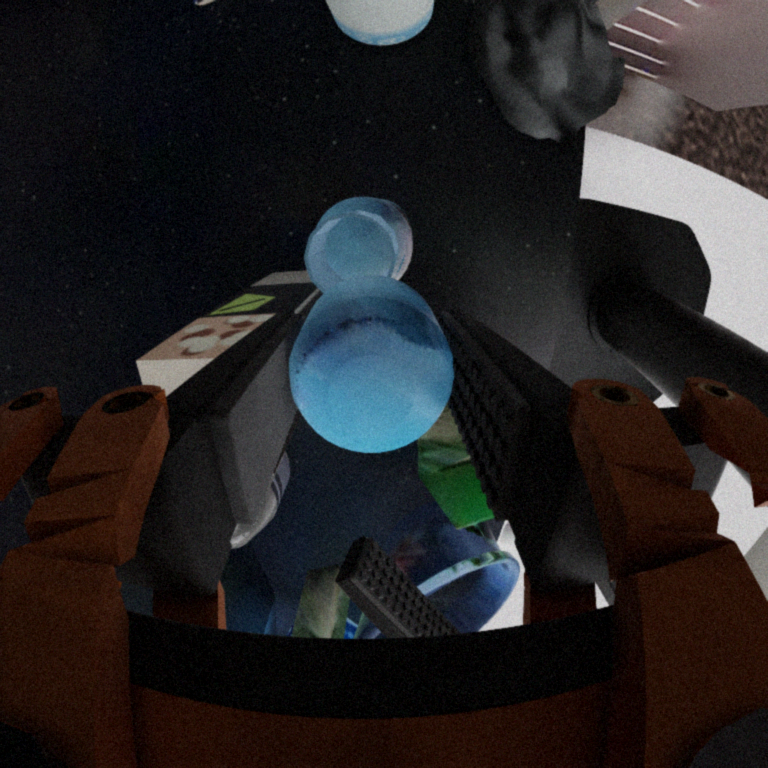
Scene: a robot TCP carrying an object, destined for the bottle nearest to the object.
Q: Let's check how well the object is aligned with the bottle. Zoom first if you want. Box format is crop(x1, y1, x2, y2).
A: crop(220, 120, 550, 450)
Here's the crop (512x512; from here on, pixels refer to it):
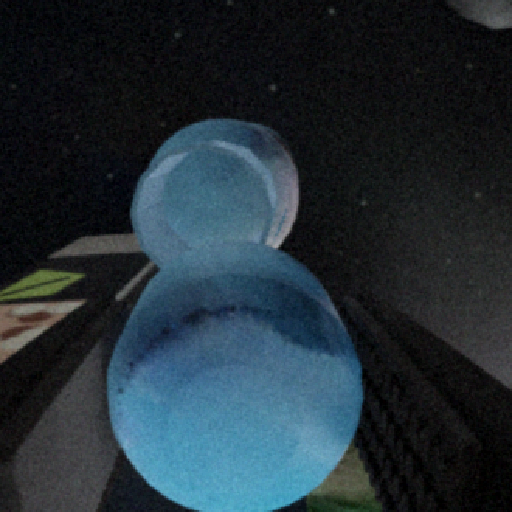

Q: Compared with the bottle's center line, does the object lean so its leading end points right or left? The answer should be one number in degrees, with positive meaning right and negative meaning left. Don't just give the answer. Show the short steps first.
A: Leading end at (234, 344)
30 mm back along its center line: (234, 419)
If it were straight, that would be at (214, 420)
The difference has a component of 20.6 px right
At about 7.19 px/mm, that's 20.6 / 7.19 = 2.9 mm
Its back end leans asin(2.9 / 30) = 6° that way, so its leading end points left
=> -6

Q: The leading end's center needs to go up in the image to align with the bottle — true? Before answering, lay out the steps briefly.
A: Leading end at (234, 344), bottle at (200, 214)
Gap along the axis ≈ 32.5 mm
Pushed straight on, it lands at (247, 296)
Its miss has a component of 81.5 px down in the image
Scale that way ≈ 4.23 px/mm
Offset = 81.5 / 4.23 = 19.3 mm
=> Yes

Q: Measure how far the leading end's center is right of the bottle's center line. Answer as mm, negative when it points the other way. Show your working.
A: Leading end at (234, 344), bottle at (200, 214)
Gap along the axis ≈ 32.5 mm
Pushed straight on, it lands at (247, 296)
Its miss has a component of 46.0 px right
Scale that way ≈ 4.34 px/mm
Offset = 46.0 / 4.34 = 10.6 mm
=> 10.6
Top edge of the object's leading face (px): (233, 240)
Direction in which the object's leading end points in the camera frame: [-0.03, -0.44, 0.90]
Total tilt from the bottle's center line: 5°
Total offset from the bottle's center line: 22.0 mm
